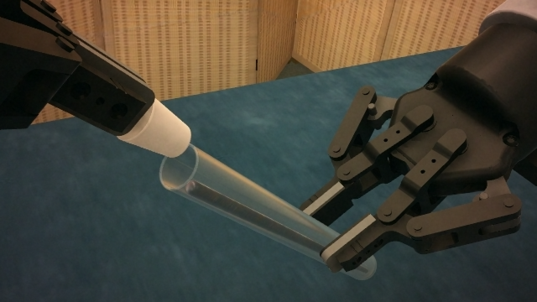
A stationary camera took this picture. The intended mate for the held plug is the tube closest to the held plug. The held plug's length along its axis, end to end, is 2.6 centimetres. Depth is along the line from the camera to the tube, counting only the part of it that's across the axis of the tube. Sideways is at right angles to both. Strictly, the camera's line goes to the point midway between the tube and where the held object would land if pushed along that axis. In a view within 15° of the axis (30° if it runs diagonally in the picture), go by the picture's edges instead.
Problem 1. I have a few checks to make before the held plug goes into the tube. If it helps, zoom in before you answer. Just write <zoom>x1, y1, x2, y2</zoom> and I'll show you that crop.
<zoom>80, 50, 230, 200</zoom>
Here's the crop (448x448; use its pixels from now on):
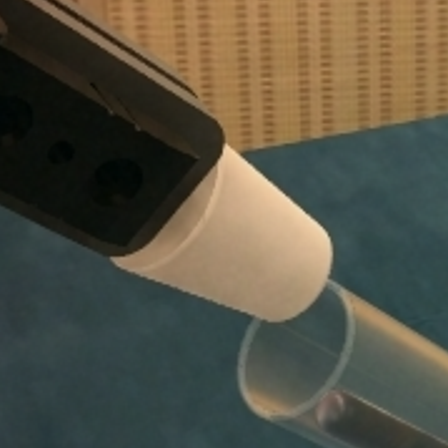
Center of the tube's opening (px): (292, 346)
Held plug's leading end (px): (293, 273)
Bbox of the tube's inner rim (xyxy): [241, 284, 345, 410]
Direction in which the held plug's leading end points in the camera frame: [0.53, 0.37, 0.76]
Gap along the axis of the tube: 0.0017 m
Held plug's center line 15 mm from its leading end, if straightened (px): (218, 227)
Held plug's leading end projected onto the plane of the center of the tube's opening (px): (300, 277)
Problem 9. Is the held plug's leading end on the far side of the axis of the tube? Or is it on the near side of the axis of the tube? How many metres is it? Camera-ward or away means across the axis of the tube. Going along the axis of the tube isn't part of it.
0.0059 m to the far side
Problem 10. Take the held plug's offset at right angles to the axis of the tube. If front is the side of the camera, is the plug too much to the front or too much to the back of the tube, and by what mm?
Too much to the back, 5.9 mm.
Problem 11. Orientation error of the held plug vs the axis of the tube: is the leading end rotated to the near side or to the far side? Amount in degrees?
0.4 degrees to the far side
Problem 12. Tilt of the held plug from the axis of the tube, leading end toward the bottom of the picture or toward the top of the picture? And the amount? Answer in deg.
0.7 degrees up
